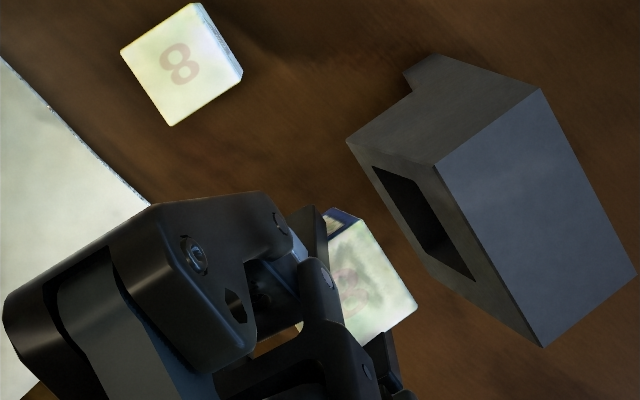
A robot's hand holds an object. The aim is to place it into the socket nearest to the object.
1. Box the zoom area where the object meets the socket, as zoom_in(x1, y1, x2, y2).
zoom_in(290, 100, 540, 350)
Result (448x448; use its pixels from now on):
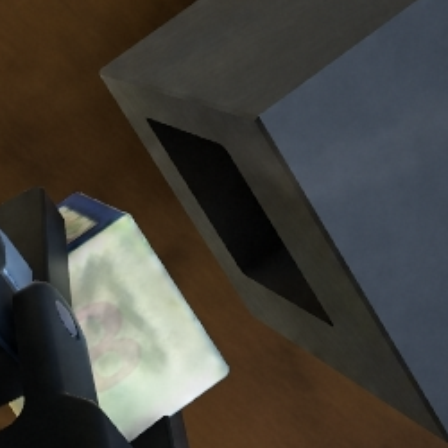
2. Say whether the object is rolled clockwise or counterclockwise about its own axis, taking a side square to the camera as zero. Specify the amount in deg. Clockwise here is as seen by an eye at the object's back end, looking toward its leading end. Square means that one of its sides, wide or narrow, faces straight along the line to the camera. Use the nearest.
clockwise, 18°
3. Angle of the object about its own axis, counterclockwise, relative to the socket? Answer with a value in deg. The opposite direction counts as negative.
5
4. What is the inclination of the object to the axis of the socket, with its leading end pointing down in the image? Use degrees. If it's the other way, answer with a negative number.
1
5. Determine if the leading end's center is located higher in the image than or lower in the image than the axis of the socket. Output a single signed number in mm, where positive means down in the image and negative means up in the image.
-0.2
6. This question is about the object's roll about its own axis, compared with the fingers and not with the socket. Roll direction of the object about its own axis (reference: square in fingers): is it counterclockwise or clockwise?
counterclockwise
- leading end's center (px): [151, 275]
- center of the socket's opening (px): [234, 216]
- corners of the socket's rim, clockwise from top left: [143, 116], [224, 145], [335, 328], [242, 273]
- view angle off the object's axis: 81°
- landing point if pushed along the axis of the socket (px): [237, 212]
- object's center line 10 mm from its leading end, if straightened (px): [101, 313]
